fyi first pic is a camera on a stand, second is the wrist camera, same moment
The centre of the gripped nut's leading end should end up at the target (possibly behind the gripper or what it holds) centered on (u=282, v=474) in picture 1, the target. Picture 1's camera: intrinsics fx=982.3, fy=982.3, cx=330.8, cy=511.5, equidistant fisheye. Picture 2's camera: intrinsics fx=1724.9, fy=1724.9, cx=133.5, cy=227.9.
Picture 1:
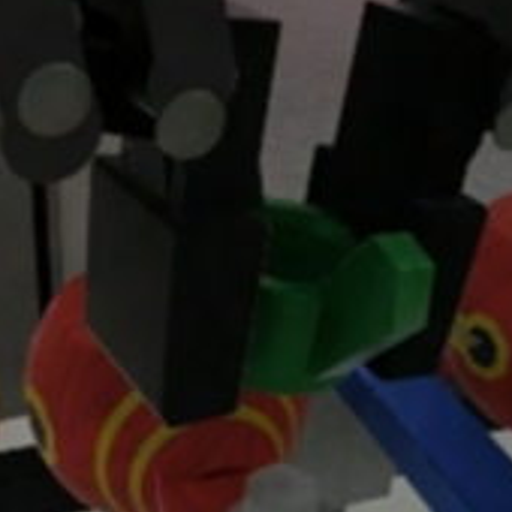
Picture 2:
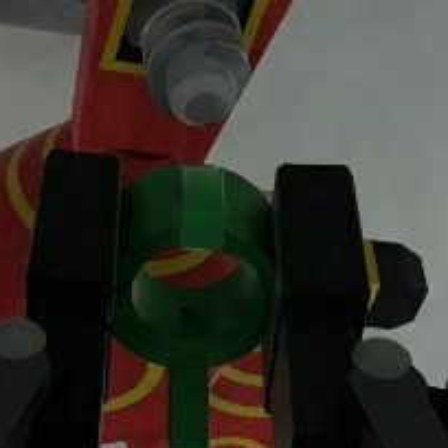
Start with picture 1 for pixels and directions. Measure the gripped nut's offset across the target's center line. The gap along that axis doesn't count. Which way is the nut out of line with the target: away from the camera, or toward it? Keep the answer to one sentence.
It is out of line away from the camera.
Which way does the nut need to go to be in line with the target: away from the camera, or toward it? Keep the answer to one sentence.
It needs to go toward the camera.
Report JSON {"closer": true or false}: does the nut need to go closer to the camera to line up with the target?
{"closer": true}
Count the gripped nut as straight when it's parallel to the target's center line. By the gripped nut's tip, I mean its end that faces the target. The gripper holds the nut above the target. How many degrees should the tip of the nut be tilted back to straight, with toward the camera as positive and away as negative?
+5°
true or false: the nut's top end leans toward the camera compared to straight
true
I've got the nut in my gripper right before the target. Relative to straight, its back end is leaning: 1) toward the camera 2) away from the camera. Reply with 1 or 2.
1
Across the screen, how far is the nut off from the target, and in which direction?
2.4 mm to the left
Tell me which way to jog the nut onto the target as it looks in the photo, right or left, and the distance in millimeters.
Right, 2.4 millimeters
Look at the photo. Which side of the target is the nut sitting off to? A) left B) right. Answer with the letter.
A
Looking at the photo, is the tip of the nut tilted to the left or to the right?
To the left.
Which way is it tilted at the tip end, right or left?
left
